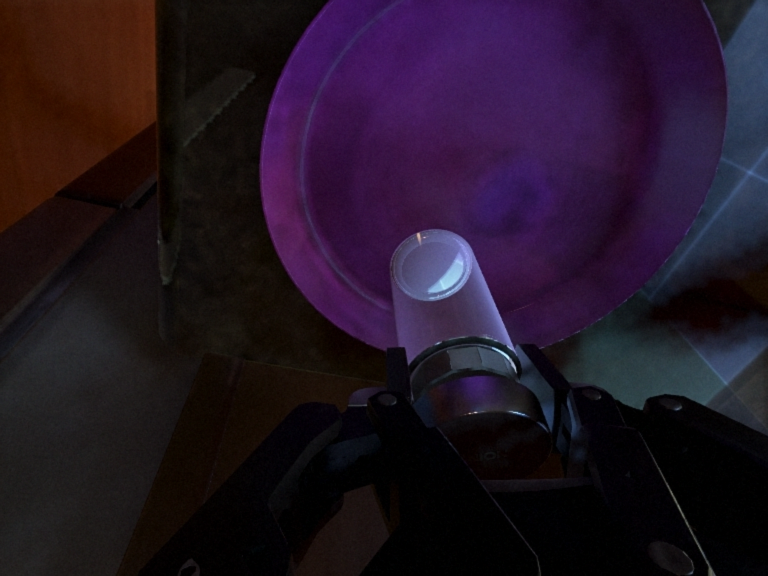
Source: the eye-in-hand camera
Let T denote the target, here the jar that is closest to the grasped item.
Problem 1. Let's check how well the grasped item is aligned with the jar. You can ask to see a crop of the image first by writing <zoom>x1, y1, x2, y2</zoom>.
<zoom>350, 350, 560, 560</zoom>
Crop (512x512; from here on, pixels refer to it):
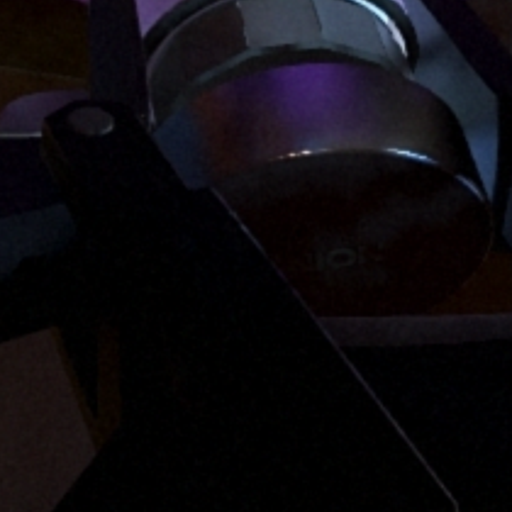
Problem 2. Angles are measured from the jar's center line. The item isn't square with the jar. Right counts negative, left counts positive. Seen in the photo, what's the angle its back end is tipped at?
2°
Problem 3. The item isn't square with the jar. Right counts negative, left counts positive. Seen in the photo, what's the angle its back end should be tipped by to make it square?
-2°
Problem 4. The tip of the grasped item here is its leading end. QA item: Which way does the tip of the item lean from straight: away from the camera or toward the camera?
The tip leans 2° toward the camera.
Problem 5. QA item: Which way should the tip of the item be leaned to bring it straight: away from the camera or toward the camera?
The tip should be leaned 2° away from the camera.
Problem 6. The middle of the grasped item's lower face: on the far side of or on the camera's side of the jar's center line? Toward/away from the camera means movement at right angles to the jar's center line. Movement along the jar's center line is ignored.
Camera's side
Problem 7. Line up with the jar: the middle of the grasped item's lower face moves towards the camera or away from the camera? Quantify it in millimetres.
Away, 2 mm
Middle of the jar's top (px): (289, 135)
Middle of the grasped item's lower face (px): (298, 171)
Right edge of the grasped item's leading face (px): (464, 139)
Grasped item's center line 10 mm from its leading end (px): (313, 239)
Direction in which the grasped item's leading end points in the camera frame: [-0.03, -0.61, 0.79]
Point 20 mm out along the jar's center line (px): (323, 263)
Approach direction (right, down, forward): [-0.05, -0.58, 0.81]
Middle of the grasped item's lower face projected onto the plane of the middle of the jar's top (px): (286, 124)
